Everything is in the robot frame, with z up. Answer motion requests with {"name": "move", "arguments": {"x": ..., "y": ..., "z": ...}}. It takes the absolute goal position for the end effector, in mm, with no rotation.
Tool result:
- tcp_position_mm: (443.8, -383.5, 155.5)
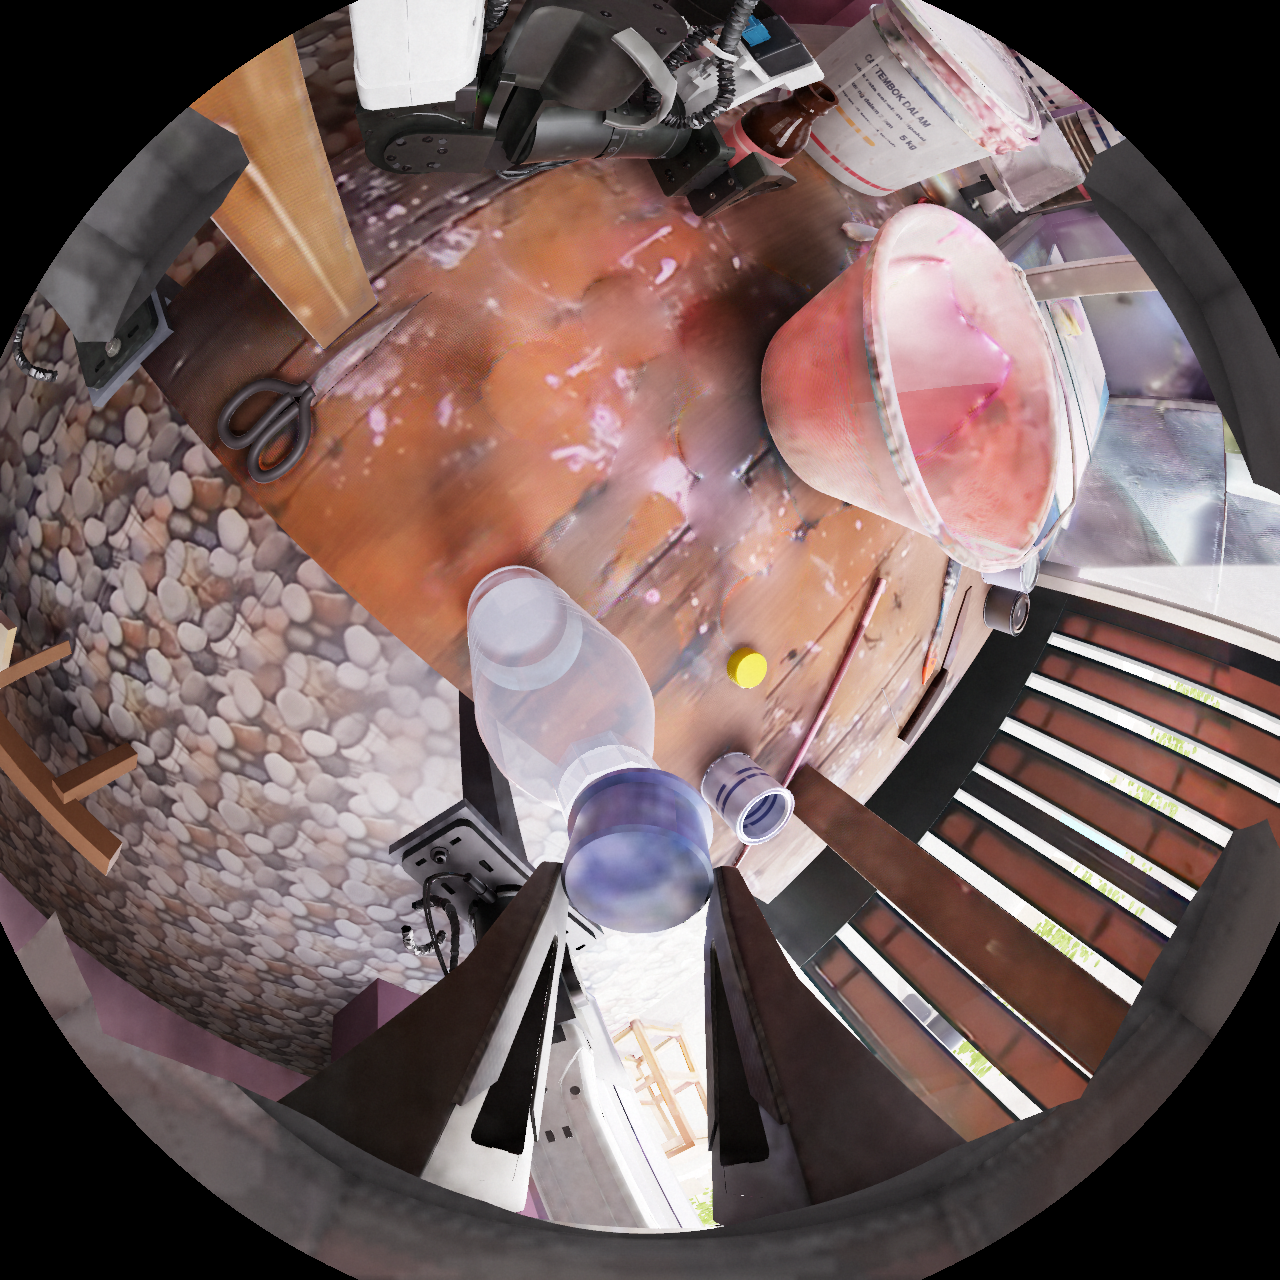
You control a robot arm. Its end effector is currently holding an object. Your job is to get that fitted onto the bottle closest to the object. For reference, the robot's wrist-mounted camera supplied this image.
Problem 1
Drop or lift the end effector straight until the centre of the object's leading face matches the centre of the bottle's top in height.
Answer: {"name": "move", "arguments": {"x": 443.8, "y": -383.5, "z": 148.2}}
